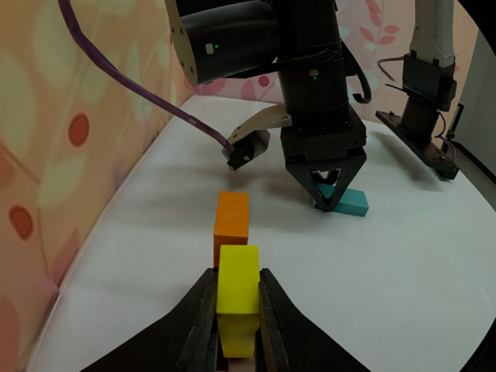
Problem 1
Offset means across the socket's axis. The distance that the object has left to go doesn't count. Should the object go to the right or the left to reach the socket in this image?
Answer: The left

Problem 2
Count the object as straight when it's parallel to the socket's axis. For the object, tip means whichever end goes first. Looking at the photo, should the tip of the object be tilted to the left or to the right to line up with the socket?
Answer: To the left.

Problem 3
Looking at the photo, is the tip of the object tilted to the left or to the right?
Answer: To the right.

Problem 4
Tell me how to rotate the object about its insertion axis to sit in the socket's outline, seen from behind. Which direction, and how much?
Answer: Clockwise, 2 degrees

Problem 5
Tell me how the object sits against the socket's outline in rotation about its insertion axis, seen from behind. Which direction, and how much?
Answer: Counterclockwise, 2 degrees

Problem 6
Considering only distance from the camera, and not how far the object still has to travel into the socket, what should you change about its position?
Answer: Move it closer to the camera
